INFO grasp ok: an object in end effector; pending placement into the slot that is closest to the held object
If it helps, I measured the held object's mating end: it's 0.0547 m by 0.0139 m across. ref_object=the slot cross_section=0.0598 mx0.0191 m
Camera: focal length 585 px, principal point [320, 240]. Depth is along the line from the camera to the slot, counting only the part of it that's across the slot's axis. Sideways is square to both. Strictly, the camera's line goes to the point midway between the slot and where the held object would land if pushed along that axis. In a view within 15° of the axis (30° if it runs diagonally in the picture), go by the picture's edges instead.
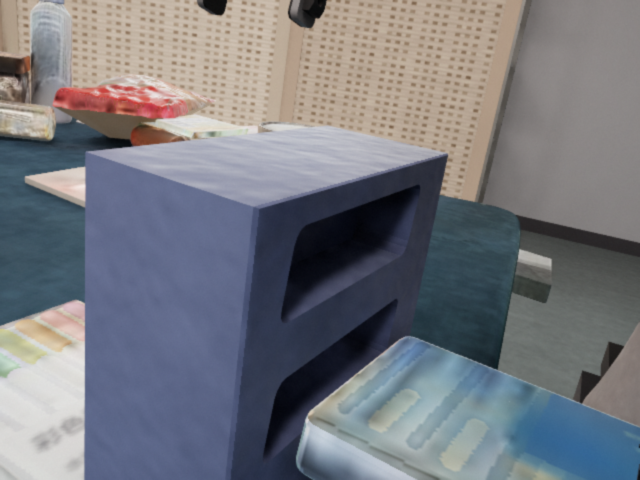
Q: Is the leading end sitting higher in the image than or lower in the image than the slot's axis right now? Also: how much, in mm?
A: 3.7 mm lower
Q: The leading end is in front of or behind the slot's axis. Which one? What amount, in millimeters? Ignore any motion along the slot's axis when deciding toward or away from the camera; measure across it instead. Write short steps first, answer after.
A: Leading end at [352, 391], slot at [340, 369]
Gap along the axis ≈ 1.2 mm
Pushed straight in, it lands at [348, 389]
Its miss has a component of 14.5 px away from the viewer
Scale that way ≈ 1.41 px/mm
Offset = 14.5 / 1.41 = 10.3 mm
Answer: 10.3 mm behind
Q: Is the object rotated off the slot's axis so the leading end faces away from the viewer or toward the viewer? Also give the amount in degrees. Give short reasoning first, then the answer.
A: Leading end at [352, 391]
30 mm back along its center line: [465, 444]
If it were straight, that would be at [465, 443]
The difference has a component of 0.2 px toward the viewer
At about 0.63 px/mm, that's 0.2 / 0.63 = 0.3 mm
Its back end leans asin(0.3 / 30) = 1° that way, so its leading end points away from the viewer
Answer: 1° away
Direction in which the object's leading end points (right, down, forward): [-0.84, -0.29, 0.47]
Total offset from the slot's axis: 10.9 mm
